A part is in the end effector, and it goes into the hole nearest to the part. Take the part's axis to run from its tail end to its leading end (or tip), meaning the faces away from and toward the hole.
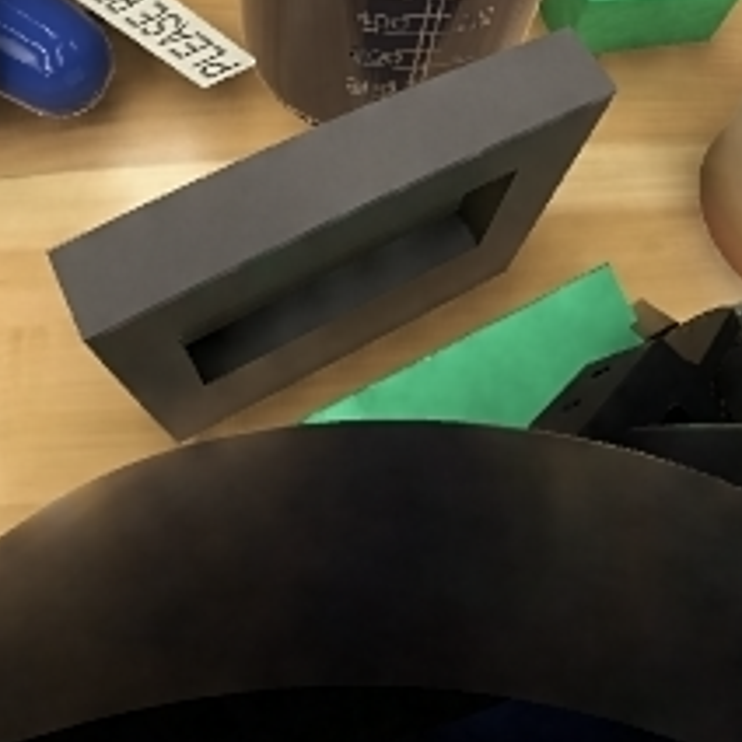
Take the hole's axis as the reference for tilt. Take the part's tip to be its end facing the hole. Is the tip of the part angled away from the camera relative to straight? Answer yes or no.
no
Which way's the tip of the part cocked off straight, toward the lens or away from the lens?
Toward
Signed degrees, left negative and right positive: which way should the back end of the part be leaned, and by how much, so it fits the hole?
+5°
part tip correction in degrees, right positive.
-5
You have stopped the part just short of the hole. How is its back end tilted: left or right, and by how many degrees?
Left, 5°
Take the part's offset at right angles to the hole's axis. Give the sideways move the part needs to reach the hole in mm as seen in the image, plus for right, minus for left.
-9 mm
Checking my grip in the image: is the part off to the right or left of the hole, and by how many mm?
Right, 9 mm
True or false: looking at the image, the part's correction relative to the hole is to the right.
False
